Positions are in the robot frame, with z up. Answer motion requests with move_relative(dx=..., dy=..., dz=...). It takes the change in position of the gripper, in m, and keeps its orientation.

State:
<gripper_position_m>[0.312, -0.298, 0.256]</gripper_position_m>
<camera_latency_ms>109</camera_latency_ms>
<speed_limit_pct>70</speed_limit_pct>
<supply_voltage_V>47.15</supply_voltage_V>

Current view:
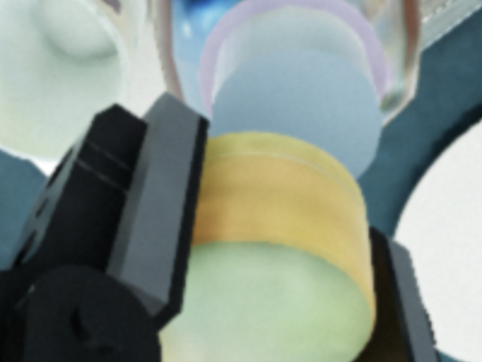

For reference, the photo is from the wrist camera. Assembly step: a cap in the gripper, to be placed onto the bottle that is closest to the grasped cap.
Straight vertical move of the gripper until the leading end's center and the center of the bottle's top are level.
move_relative(dx=0.000, dy=0.000, dz=-0.010)
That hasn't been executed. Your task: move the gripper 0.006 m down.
move_relative(dx=0.000, dy=0.000, dz=-0.006)
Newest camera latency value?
109 ms
